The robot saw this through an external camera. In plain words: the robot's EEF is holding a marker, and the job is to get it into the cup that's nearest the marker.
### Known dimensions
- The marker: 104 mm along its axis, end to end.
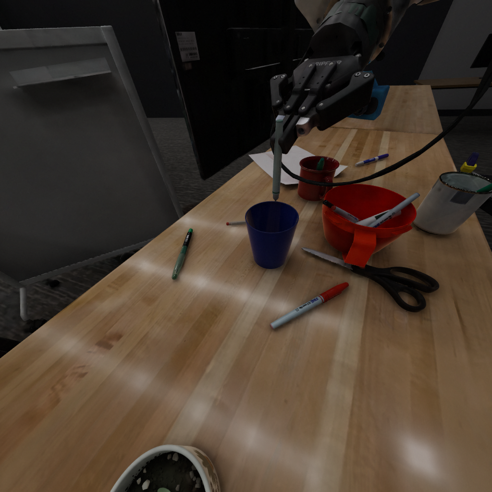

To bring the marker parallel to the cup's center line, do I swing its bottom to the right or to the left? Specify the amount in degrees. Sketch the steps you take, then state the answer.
Bottom at [275, 202]
50 mm back along its center line: [277, 168]
If it were straight, that would be at [277, 168]
The difference has a component of 0.1 px to the left
At about 0.78 px/mm, that's 0.1 / 0.78 = 0.1 mm
Its tail end leans asin(0.1 / 50) = 0° that way
Final answer: 0 deg
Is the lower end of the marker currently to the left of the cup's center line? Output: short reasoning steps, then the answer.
Bottom at [275, 202], cup at [271, 215]
Gap along the axis ≈ 17.2 mm
Pushed straight in, it lands at [274, 211]
Its miss has a component of 3.3 px to the right
Scale that way ≈ 0.65 px/mm
Offset = 3.3 / 0.65 = 5.1 mm
Final answer: no
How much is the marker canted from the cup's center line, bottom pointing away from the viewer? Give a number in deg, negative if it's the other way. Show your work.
If it were straight, the marker would be seen about 58° from end-on
It's seen about 58° from end-on
Its tail end leans 58 - 58 = 0°
Final answer: 0
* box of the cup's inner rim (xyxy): [246, 201, 297, 232]
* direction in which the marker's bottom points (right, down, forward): [0.07, 0.70, 0.71]
